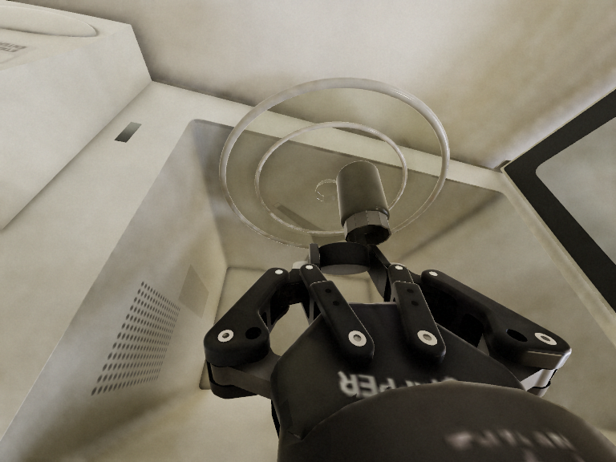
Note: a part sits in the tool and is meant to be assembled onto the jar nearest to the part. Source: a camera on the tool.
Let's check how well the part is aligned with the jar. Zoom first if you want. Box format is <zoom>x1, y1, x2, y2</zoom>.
<zoom>270, 180, 420, 330</zoom>
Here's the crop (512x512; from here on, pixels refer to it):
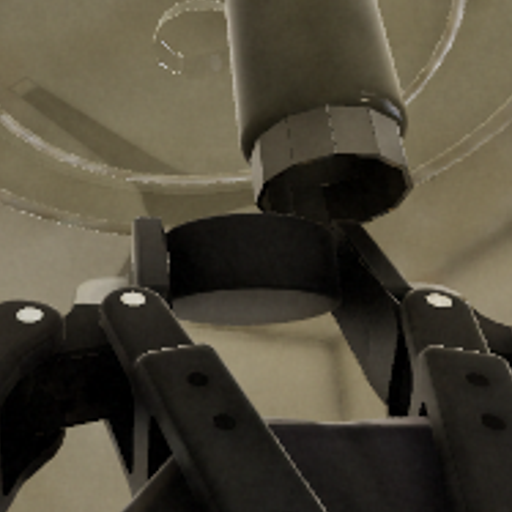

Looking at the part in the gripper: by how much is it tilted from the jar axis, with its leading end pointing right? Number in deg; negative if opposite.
3

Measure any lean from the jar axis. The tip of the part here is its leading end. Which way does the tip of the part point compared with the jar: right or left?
Right

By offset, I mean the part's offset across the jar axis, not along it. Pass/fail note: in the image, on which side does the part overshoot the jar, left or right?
Left

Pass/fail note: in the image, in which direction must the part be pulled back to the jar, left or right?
Right

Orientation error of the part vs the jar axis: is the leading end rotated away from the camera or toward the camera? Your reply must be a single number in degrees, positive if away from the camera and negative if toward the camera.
-9

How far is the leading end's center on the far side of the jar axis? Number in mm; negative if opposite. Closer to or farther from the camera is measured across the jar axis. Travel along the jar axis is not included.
1.9
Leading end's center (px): (243, 240)
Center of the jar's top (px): (333, 195)
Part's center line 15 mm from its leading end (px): (247, 300)
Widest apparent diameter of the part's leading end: 177 px
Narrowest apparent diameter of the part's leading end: 54 px
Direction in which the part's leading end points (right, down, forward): [0.01, -0.92, 0.40]
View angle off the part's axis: 72 degrees
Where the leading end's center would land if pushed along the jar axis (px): (241, 211)
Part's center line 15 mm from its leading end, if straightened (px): (249, 297)
